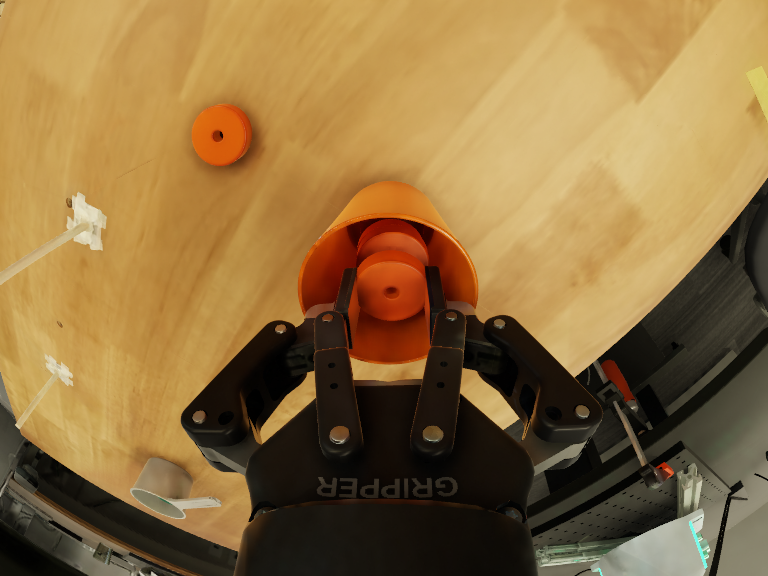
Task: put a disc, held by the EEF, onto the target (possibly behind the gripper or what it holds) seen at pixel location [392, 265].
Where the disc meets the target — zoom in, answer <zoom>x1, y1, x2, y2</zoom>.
<zoom>320, 190, 490, 360</zoom>
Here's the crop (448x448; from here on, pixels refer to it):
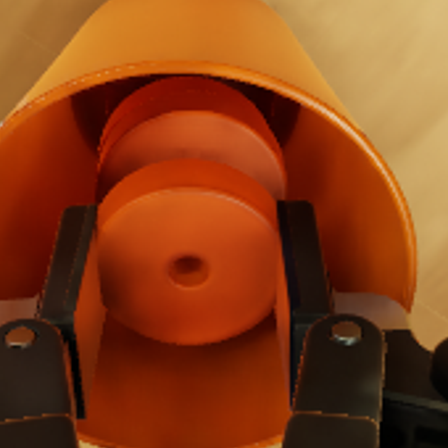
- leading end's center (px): (189, 238)
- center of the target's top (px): (191, 199)
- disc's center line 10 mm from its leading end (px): (189, 272)
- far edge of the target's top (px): (189, 281)
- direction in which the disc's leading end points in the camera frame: [0.02, -0.62, 0.78]
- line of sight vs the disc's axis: 37°
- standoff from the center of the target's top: 3.3 mm
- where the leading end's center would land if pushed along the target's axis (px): (189, 229)
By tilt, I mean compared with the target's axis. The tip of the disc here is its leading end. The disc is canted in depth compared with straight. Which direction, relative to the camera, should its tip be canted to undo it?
Away from the camera
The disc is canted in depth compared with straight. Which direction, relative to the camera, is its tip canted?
Toward the camera
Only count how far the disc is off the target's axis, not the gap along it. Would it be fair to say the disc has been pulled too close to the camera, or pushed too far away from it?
pushed
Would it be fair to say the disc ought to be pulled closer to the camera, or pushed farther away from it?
pulled
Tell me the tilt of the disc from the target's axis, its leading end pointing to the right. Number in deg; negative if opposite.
-1
